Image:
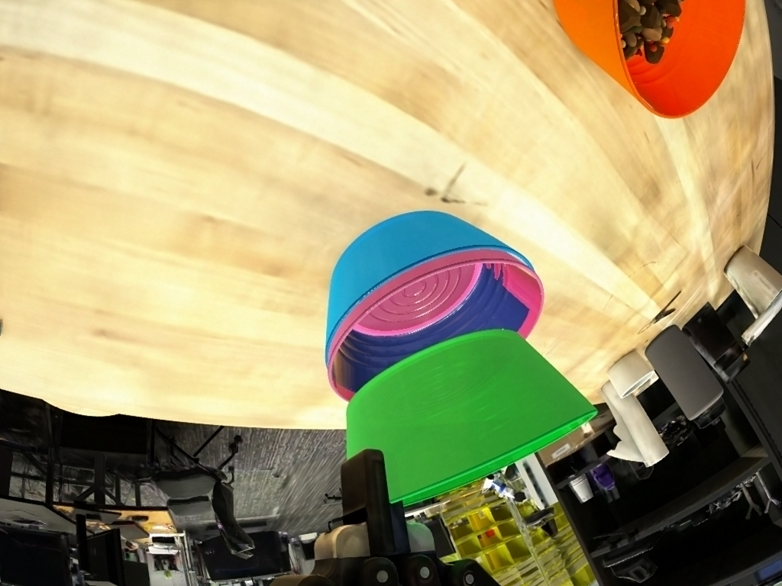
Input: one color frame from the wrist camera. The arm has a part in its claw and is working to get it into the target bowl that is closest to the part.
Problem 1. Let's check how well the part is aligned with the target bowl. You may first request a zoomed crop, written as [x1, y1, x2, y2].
[190, 136, 640, 586]
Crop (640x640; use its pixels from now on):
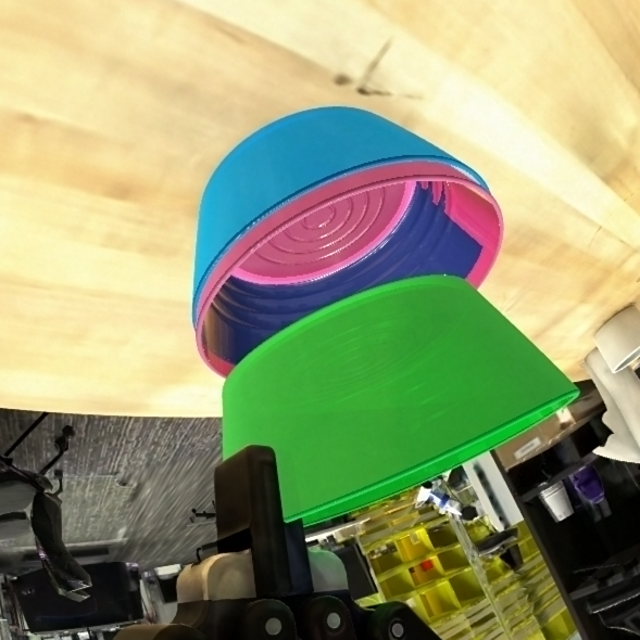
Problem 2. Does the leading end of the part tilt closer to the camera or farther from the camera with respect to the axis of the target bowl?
Closer
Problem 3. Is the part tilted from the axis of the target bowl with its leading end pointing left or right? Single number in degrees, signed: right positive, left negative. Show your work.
Leading end at [353, 350]
50 mm back along its center line: [410, 483]
If it were straight, that would be at [413, 481]
The difference has a component of 4.3 px left
At about 3.24 px/mm, that's 4.3 / 3.24 = 1.3 mm
Its tail end leans asin(1.3 / 50) = 1° that way, so its leading end points right
Answer: 1
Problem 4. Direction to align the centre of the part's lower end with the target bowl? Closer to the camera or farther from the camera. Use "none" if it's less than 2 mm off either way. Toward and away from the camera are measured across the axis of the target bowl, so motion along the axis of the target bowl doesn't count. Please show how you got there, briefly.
Leading end at [353, 350], target bowl at [361, 304]
Gap along the axis ≈ 14.5 mm
Pushed straight in, it lands at [337, 316]
Its miss has a component of 0.5 px farther from the camera
Scale that way ≈ 1.32 px/mm
Offset = 0.5 / 1.32 = 0.4 mm
Answer: none
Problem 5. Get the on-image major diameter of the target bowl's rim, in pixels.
324 px
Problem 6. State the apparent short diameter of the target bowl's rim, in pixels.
162 px
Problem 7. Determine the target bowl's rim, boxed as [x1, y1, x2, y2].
[203, 180, 499, 387]
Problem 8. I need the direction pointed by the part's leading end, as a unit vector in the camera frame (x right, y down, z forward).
[-0.32, -0.76, 0.57]
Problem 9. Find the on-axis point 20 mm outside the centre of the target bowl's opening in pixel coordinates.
[384, 350]
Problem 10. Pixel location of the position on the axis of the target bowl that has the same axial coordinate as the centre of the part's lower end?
[378, 337]
